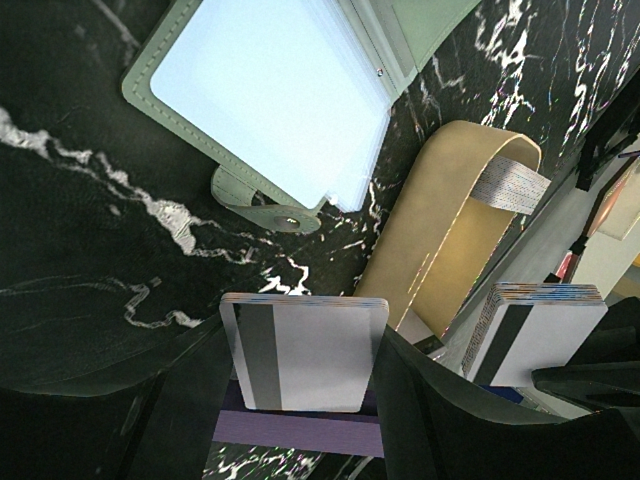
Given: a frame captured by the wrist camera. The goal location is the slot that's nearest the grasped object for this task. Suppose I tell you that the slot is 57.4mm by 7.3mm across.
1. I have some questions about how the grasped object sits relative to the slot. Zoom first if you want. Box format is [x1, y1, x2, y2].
[160, 190, 450, 480]
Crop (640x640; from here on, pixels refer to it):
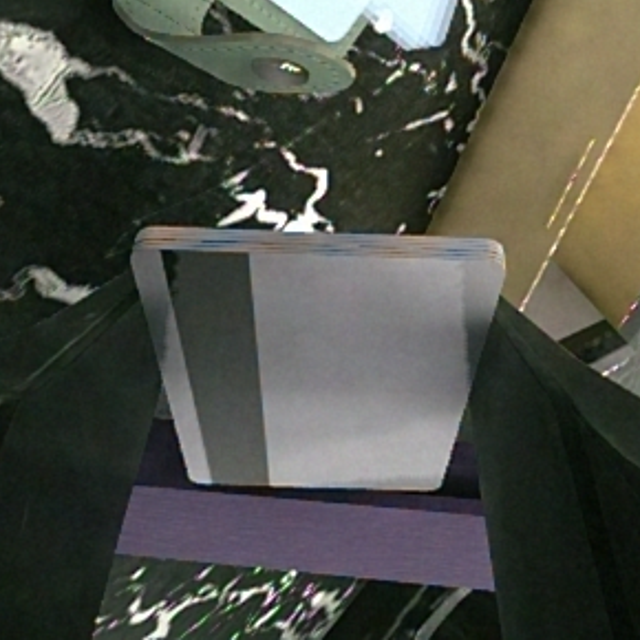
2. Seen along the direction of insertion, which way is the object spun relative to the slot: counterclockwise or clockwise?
It's spun counterclockwise.
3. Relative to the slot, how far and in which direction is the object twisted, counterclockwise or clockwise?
It's twisted 5° counterclockwise.
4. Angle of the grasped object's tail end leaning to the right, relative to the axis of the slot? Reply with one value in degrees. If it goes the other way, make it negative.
4
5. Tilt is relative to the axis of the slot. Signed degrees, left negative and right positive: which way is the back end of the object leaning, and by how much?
+4°
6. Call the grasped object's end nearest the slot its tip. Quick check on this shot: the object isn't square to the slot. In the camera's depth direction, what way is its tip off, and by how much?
Away from the camera, 4°
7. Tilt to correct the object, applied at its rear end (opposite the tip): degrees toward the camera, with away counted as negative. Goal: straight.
-4°
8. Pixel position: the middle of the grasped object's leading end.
[316, 477]
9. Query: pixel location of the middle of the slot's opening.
[373, 473]
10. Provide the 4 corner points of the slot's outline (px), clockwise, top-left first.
[251, 447], [503, 468], [504, 501], [245, 479]
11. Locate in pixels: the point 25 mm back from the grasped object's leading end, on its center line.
[317, 428]
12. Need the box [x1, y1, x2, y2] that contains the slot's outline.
[245, 447, 504, 501]
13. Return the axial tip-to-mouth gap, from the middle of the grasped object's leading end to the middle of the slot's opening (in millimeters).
3.5
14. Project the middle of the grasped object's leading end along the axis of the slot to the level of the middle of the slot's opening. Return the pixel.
[317, 484]
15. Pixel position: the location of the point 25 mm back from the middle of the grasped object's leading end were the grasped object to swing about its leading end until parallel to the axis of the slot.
[306, 421]
